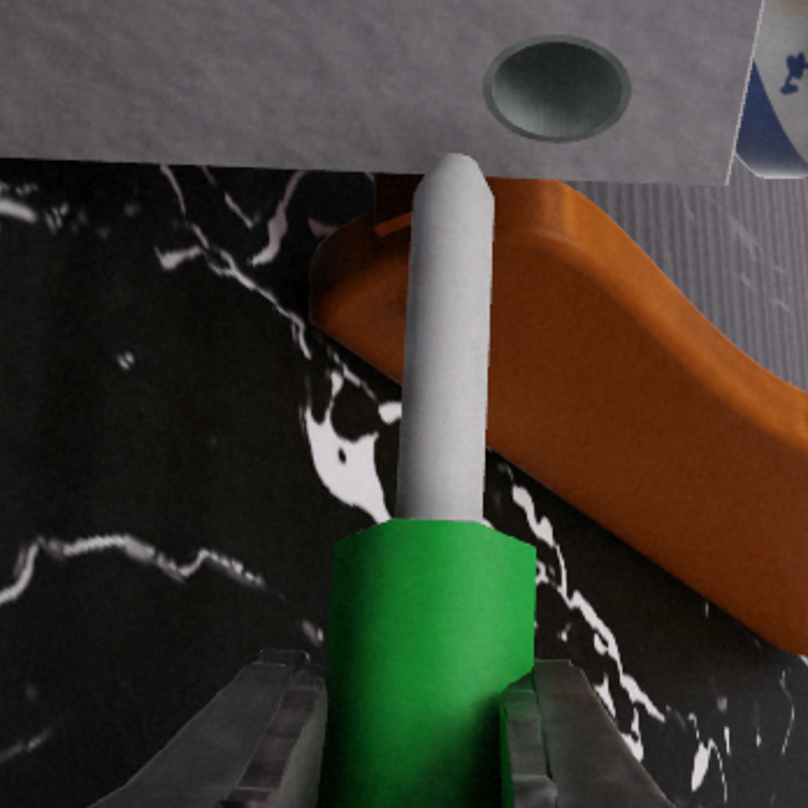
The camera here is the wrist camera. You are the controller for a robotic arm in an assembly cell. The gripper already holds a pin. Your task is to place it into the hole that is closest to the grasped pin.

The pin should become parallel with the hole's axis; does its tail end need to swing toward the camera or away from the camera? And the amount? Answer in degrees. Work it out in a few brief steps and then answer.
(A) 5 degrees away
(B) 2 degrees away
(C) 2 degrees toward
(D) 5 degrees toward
If it were straight, the pin would be seen about 49° from end-on
It's seen about 54° from end-on
Its tail end leans 54 - 49 = 5° away from the camera, so its leading end points toward the camera
So: D
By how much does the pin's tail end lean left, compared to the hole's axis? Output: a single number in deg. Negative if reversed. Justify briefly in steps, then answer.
Leading end at x=455, y=165
50 mm back along its center line: x=433, y=636
If it were straight, that would be at x=425, y=618
The difference has a component of 7.3 px right
At about 11.31 px/mm, that's 7.3 / 11.31 = 0.6 mm
Its tail end leans asin(0.6 / 50) = 1° that way, so its leading end points left
So: -1
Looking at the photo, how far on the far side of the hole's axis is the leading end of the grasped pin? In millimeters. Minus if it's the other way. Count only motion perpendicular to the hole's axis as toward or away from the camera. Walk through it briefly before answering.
Leading end at x=455, y=165, hole at x=556, y=91
Gap along the axis ≈ 6.5 mm
Pushed straight in, it lands at x=458, y=115
Its miss has a component of 29.9 px away from the camera
Scale that way ≈ 7.18 px/mm
Offset = 29.9 / 7.18 = 4.2 mm
So: 4.2
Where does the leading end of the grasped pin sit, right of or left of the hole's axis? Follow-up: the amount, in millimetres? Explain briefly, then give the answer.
Leading end at x=455, y=165, hole at x=556, y=91
Gap along the axis ≈ 6.5 mm
Pushed straight in, it lands at x=458, y=115
Its miss has a component of 96.9 px left
Scale that way ≈ 9.98 px/mm
Offset = 96.9 / 9.98 = 9.7 mm
So: Left, 9.7 mm
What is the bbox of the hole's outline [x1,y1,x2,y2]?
[492, 42, 621, 136]
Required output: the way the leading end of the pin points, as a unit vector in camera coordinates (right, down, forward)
[0.03, -0.95, 0.33]
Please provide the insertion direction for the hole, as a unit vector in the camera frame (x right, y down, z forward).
[0.04, -0.92, 0.40]
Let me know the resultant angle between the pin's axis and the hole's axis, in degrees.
5 degrees
